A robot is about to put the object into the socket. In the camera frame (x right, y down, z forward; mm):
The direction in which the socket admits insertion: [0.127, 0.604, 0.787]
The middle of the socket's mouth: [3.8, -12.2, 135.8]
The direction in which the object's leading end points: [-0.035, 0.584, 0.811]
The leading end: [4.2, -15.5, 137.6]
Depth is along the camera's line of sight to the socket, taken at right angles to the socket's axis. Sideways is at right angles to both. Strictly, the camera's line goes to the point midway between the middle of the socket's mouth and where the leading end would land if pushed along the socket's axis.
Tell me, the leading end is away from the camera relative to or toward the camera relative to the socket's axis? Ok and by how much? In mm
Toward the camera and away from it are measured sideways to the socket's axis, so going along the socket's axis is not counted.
away, 3.6 mm
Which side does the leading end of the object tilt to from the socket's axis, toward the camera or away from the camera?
away
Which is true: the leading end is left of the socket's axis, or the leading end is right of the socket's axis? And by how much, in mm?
right, 0.8 mm
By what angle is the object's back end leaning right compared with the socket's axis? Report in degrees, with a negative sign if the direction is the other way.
+9
